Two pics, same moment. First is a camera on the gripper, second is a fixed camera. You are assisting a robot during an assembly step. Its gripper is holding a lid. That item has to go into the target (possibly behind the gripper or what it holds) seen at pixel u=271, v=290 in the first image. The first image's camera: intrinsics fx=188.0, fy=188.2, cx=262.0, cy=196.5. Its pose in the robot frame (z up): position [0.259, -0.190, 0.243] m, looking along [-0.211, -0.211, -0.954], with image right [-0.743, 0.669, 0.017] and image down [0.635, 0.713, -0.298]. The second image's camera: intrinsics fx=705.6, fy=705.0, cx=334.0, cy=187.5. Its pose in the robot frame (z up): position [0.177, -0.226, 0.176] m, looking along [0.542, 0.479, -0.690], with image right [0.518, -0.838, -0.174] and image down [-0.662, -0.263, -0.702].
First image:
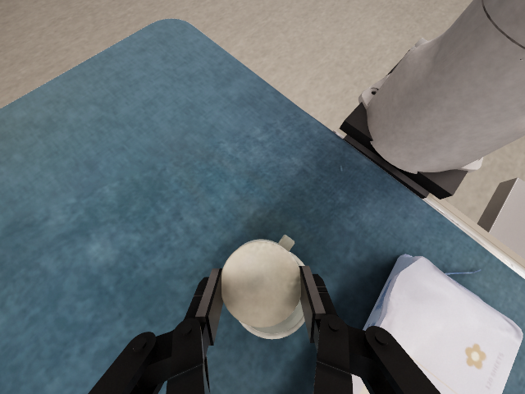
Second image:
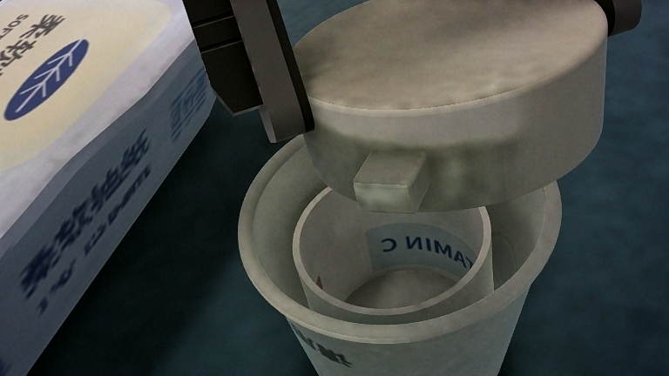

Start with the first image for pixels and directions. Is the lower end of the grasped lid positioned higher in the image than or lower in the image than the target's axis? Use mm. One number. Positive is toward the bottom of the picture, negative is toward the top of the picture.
-15.2
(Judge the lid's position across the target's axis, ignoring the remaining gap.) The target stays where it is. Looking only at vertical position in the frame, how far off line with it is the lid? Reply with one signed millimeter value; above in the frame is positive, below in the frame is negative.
+15.2 mm
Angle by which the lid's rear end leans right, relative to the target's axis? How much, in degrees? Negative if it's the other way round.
-1
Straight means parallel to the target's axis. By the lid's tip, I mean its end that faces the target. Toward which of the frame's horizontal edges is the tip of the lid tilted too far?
Toward the top edge
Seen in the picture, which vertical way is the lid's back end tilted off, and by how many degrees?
Down, 12°
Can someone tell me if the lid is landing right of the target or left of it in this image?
It's landing left of it.
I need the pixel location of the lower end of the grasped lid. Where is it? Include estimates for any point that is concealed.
(261, 274)
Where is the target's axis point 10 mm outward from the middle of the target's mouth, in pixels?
(272, 292)
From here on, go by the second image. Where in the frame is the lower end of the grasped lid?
(450, 128)
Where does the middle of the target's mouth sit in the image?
(392, 199)
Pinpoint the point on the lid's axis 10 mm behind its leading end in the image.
(443, 79)
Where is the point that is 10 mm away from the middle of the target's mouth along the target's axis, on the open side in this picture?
(387, 167)
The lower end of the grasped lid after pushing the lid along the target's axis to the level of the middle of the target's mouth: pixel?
(458, 231)
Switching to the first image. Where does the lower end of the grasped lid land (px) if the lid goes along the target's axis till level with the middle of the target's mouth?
(261, 271)
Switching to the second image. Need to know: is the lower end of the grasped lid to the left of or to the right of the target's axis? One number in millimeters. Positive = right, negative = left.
13.4
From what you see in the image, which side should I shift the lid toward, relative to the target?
The left
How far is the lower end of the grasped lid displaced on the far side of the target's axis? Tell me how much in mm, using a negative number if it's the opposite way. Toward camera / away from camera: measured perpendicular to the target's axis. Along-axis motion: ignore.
-11.9
